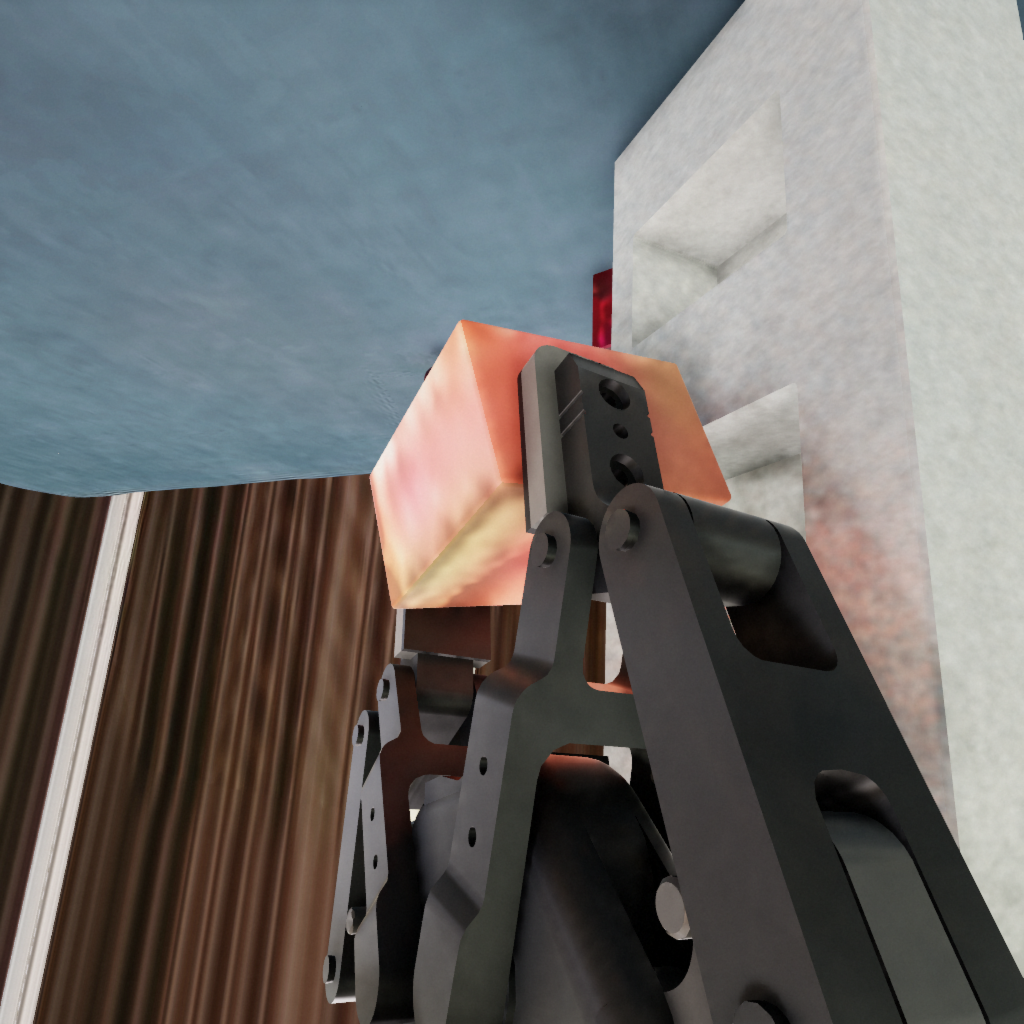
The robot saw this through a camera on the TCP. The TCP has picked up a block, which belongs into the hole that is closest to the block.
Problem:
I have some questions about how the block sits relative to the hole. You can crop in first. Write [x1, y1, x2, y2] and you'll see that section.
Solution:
[380, 220, 970, 810]
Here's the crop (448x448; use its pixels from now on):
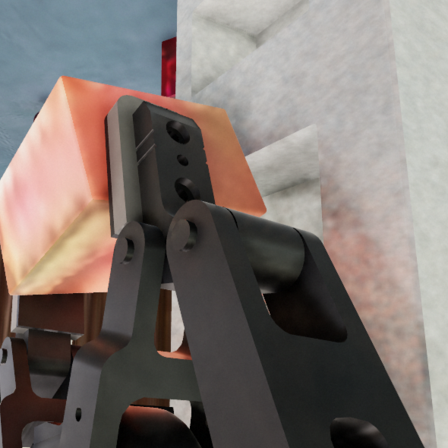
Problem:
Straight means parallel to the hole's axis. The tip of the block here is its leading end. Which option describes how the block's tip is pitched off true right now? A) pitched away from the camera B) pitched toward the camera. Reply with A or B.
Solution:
A
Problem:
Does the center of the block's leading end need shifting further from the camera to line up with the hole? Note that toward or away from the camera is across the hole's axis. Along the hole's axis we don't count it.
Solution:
no
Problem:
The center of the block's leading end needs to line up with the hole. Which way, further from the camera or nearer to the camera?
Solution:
nearer
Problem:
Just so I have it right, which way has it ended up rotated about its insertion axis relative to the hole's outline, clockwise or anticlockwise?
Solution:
Anticlockwise
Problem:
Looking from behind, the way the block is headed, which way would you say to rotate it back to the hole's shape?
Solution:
Clockwise.
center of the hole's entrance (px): [244, 216]
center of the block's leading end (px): [188, 206]
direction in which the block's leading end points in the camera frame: [0.85, 0.02, 0.52]
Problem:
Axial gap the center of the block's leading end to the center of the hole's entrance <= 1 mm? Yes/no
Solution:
no
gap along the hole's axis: 13 mm
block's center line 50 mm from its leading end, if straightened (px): [45, 178]
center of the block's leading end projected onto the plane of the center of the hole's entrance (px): [219, 212]
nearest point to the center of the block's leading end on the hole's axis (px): [211, 210]
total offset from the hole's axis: 13 mm
